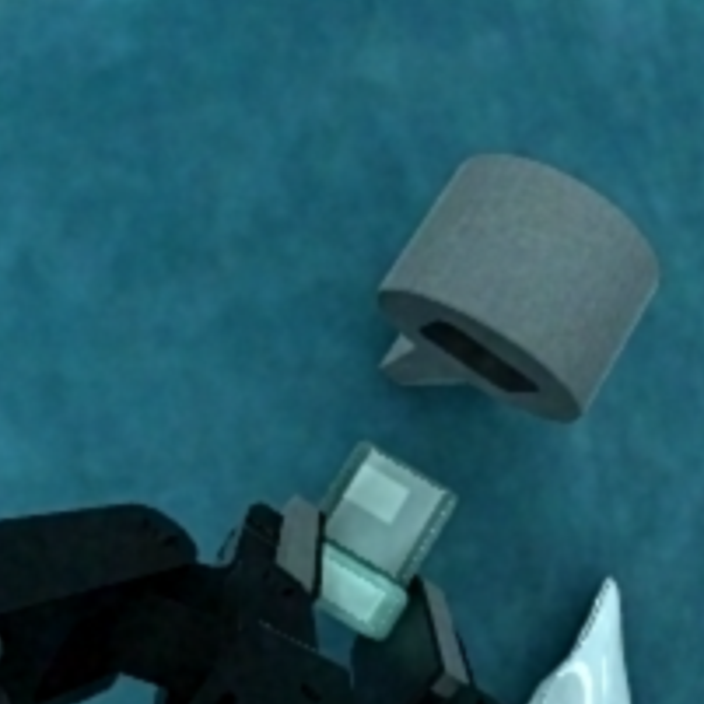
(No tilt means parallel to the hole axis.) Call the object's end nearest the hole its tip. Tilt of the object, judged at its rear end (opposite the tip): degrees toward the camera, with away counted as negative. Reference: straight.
4°
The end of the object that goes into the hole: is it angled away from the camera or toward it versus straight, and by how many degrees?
Away from the camera, 4°
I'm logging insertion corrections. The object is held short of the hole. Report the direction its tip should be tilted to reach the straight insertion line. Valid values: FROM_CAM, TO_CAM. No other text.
TO_CAM
